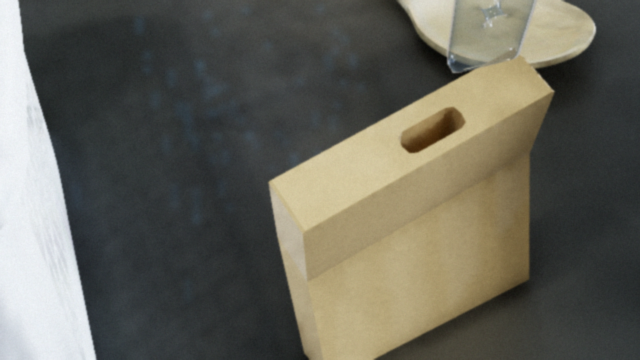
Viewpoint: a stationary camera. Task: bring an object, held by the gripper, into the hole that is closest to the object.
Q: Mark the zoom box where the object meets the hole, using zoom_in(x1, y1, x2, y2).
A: zoom_in(390, 0, 630, 240)
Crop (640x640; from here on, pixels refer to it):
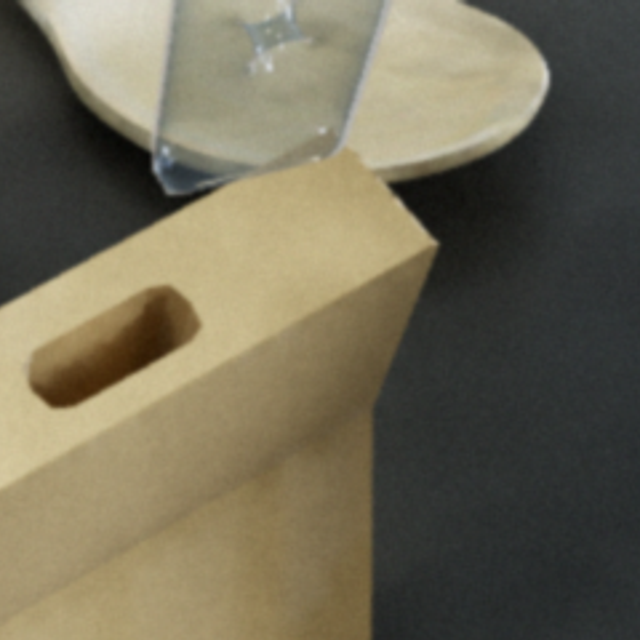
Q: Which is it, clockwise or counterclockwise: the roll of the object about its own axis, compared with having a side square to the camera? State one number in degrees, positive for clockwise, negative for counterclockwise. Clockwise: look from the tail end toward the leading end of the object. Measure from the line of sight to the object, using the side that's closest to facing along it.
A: -31
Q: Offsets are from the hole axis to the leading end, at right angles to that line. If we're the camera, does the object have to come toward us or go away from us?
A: toward us
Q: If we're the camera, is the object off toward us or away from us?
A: away from us
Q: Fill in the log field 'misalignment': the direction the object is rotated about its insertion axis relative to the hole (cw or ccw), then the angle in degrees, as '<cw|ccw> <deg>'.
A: cw 18
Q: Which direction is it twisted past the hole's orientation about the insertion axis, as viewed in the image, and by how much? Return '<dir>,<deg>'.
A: clockwise,18
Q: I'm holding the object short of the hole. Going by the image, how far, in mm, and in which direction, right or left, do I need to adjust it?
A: 7 mm, left
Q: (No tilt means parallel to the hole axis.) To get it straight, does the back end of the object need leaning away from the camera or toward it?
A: Away from the camera
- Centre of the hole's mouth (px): (112, 346)
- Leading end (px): (245, 155)
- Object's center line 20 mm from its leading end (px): (278, 31)
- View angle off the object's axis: 28°
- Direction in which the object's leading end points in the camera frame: [0.05, 0.33, 0.94]
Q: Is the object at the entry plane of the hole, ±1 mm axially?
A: No
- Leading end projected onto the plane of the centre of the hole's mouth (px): (212, 286)
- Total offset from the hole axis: 11 mm
